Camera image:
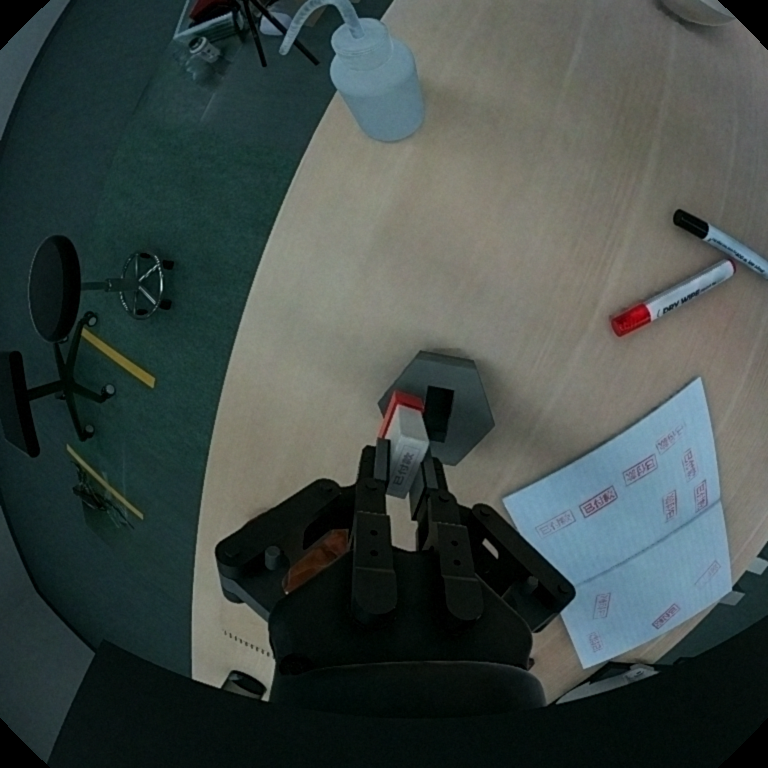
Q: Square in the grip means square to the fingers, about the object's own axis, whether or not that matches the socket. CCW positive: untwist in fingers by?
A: +7°
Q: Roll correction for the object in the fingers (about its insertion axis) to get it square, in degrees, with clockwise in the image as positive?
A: -7°
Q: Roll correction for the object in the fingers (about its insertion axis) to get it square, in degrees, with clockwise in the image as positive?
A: -7°
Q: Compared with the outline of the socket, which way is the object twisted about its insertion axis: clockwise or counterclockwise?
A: It's twisted clockwise.
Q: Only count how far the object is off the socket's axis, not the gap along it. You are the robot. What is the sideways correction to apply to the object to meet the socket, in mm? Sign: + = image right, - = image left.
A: +23.8 mm
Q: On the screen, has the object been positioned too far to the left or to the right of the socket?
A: It has been positioned too far to the left.
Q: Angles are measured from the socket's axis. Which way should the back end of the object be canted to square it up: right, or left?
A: It should be canted left.
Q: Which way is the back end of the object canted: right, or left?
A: It's canted right.
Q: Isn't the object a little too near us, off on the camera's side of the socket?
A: No
